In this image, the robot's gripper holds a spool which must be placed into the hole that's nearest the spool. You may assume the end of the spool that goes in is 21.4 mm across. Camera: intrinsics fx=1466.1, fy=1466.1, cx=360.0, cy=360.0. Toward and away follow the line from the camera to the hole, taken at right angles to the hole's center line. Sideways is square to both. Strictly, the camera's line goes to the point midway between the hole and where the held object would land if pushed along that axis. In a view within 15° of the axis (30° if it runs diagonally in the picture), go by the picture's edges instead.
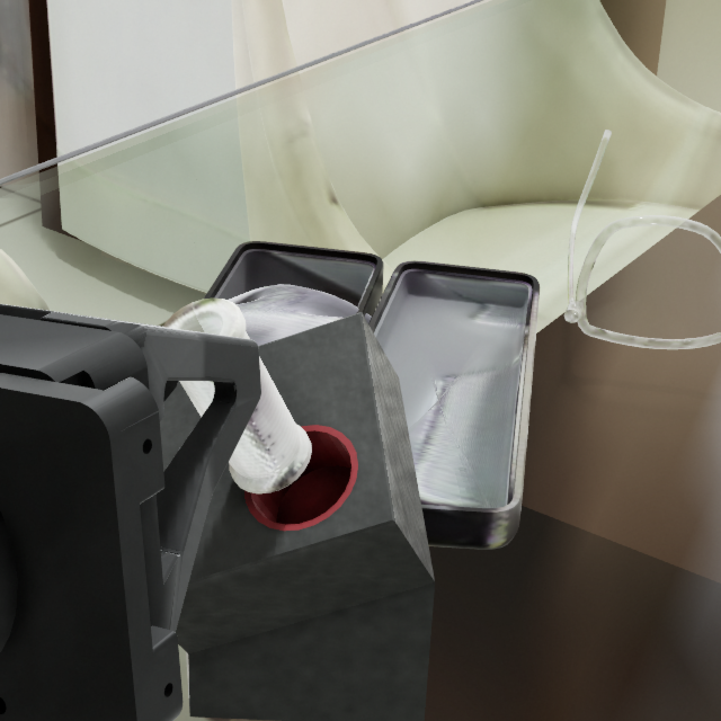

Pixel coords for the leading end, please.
(273, 461)
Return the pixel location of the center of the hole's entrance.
(300, 476)
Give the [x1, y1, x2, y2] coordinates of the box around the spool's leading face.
[233, 427, 313, 496]
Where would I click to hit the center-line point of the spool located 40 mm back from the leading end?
(211, 357)
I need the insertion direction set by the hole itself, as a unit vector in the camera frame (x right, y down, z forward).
[0.34, 0.57, 0.75]
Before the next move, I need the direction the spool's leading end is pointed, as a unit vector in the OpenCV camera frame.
[0.32, 0.65, 0.69]
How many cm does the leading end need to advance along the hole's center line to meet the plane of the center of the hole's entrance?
0.3 cm
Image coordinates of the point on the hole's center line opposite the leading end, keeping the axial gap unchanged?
(295, 470)
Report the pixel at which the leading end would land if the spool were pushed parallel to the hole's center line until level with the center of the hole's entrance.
(277, 468)
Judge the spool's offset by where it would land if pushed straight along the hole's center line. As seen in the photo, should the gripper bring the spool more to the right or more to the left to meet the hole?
It should bring it more to the right.
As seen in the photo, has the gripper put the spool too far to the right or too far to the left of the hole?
It has put it too far to the left.
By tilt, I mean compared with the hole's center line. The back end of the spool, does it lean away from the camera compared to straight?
Yes
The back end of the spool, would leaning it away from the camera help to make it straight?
No
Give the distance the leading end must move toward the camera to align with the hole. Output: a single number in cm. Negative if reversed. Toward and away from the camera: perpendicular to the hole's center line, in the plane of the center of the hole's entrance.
0.7
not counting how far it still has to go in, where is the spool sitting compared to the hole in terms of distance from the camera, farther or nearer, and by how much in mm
farther, 7 mm
